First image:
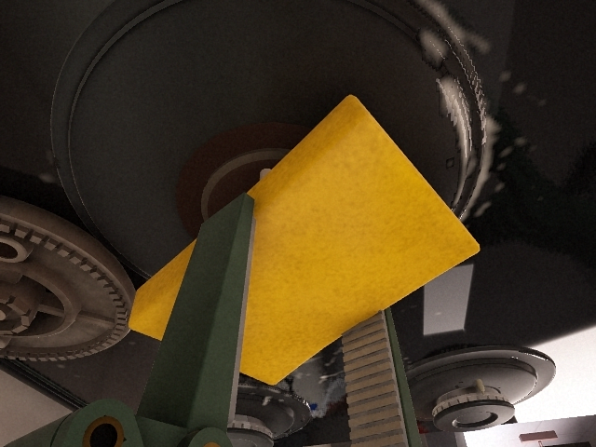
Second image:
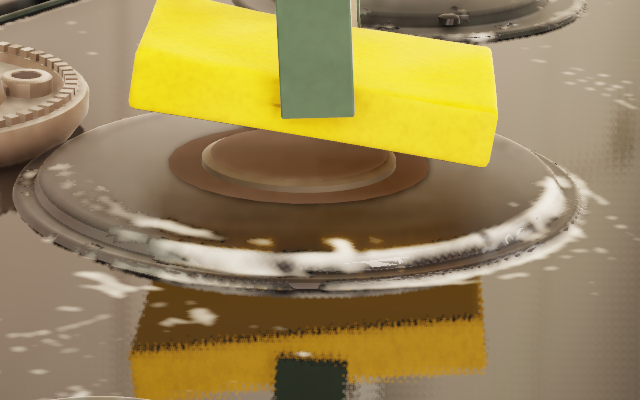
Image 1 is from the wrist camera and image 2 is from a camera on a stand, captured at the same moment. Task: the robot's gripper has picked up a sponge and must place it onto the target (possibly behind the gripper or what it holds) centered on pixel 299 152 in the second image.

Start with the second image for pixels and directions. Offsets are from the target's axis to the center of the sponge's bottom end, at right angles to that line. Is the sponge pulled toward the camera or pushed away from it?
pulled
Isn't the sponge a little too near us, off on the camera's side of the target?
Yes
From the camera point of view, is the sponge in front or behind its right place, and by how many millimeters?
In front, 11 mm
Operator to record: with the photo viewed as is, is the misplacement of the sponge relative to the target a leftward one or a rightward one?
Rightward
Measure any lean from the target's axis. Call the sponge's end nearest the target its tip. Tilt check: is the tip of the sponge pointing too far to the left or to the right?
left
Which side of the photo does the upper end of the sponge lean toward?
The right.
